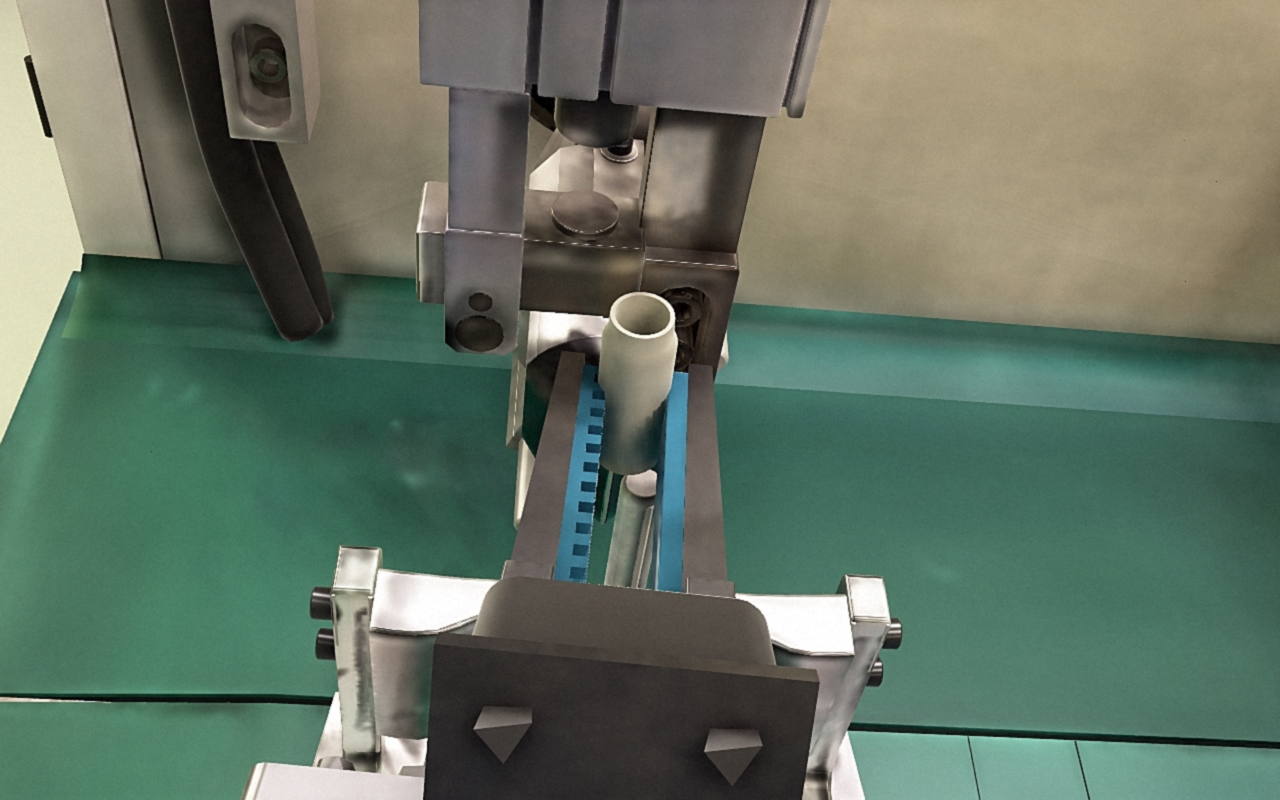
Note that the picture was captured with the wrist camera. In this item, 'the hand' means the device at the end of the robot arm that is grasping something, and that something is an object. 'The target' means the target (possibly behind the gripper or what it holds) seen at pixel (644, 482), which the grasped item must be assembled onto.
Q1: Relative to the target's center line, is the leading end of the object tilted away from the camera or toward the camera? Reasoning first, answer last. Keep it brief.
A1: If it were straight, the object would be seen about 40° from end-on
It's seen about 39° from end-on
Its tail end leans 40 - 39 = 1° toward the camera, so its leading end points away from the camera
Final answer: Away

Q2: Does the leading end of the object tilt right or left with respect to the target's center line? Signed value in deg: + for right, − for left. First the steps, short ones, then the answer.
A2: Leading end at [626, 449]
30 mm back along its center line: [642, 317]
If it were straight, that would be at [649, 314]
The difference has a component of 6.1 px left
At about 7.06 px/mm, that's 6.1 / 7.06 = 0.9 mm
Its tail end leans asin(0.9 / 30) = 2° that way, so its leading end points right
Final answer: +2

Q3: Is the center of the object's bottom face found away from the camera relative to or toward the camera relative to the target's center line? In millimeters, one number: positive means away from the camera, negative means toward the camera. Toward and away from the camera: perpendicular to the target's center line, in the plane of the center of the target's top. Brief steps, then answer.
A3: Leading end at [626, 449], target at [644, 482]
Gap along the axis ≈ 5.6 mm
Pushed straight on, it lands at [622, 471]
Its miss has a component of 6.5 px away from the camera
Scale that way ≈ 4.8 px/mm
Offset = 6.5 / 4.8 = 1.4 mm
Final answer: +1.4

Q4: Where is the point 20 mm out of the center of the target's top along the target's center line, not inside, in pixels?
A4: [659, 399]
